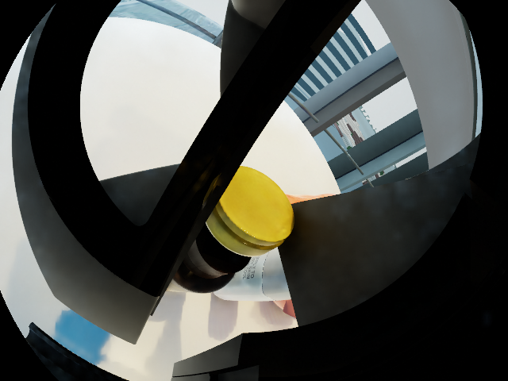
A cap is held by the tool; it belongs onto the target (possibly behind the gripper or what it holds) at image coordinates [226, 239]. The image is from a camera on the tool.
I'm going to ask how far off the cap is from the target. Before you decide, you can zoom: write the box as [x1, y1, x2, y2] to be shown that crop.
[150, 160, 310, 320]
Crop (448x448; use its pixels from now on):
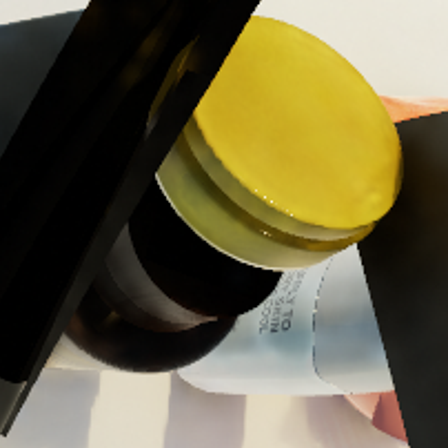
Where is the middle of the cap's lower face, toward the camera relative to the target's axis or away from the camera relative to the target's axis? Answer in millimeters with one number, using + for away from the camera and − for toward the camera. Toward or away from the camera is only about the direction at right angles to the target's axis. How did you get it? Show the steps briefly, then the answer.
Leading end at (260, 157), target at (214, 221)
Gap along the axis ≈ 7.3 mm
Pushed straight on, it lands at (235, 171)
Its miss has a component of 41.3 px away from the camera
Scale that way ≈ 4.52 px/mm
Offset = 41.3 / 4.52 = 9.1 mm
=> 9.1
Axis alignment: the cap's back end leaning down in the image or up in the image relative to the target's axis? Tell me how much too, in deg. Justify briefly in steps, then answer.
Leading end at (260, 157)
10 mm back along its center line: (292, 123)
If it were straight, that would be at (300, 135)
The difference has a component of 13.7 px up in the image
At about 6.47 px/mm, that's 13.7 / 6.47 = 2.1 mm
Its back end leans asin(2.1 / 10) = 12° that way, so its leading end points down in the image
=> 12 deg up
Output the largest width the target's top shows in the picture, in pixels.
192
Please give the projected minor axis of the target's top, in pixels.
153
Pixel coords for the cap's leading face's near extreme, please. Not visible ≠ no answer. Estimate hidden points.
(168, 200)
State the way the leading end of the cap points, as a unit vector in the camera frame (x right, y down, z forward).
[-0.53, 0.60, 0.60]
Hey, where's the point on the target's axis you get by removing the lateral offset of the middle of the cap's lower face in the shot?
(240, 210)
